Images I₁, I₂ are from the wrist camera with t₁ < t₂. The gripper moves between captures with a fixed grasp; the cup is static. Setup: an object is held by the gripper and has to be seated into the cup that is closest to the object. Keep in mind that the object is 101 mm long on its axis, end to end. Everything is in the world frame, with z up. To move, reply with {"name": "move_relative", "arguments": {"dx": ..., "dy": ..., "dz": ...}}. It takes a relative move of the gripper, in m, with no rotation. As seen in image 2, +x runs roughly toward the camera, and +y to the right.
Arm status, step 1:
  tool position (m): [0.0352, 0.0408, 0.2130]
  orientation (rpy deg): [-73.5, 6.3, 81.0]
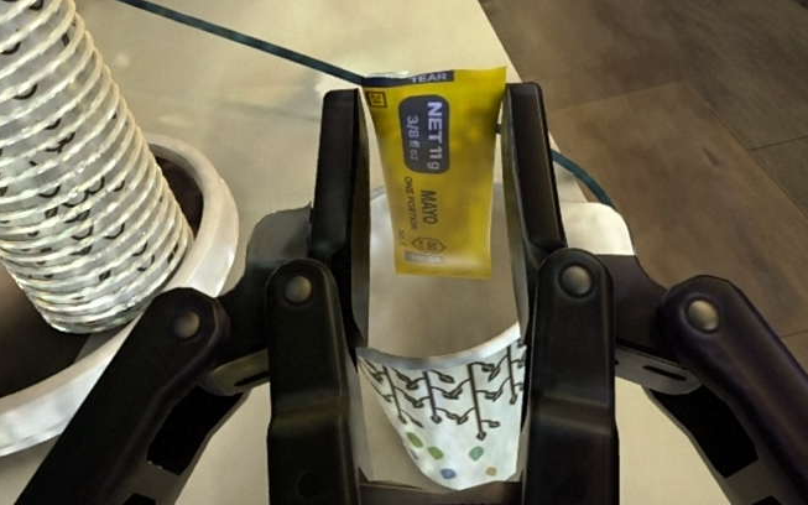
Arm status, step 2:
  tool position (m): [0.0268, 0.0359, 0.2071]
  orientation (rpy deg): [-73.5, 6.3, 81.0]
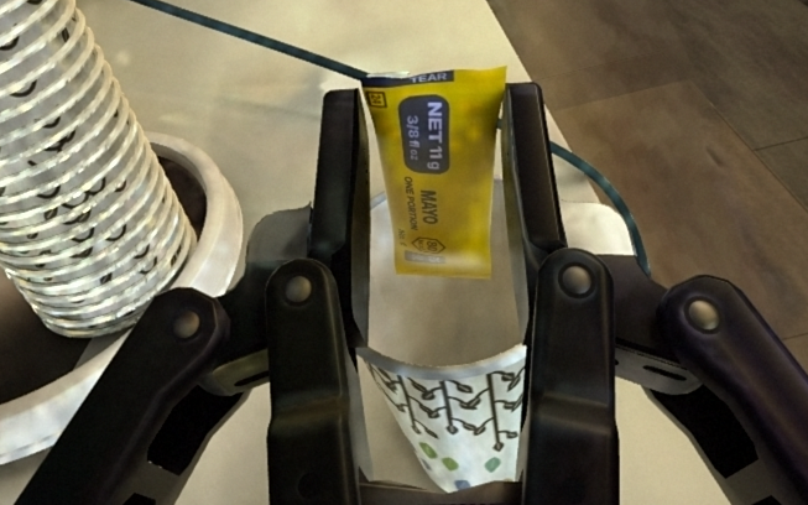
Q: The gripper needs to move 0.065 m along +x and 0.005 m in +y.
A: {"name": "move_relative", "arguments": {"dx": 0.0650, "dy": 0.0050, "dz": 0.0000}}

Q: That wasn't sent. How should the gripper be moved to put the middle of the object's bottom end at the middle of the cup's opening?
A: {"name": "move_relative", "arguments": {"dx": -0.0175, "dy": 0.0029, "dz": -0.0123}}

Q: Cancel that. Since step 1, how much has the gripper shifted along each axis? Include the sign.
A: [-0.0084, -0.0049, -0.0059]
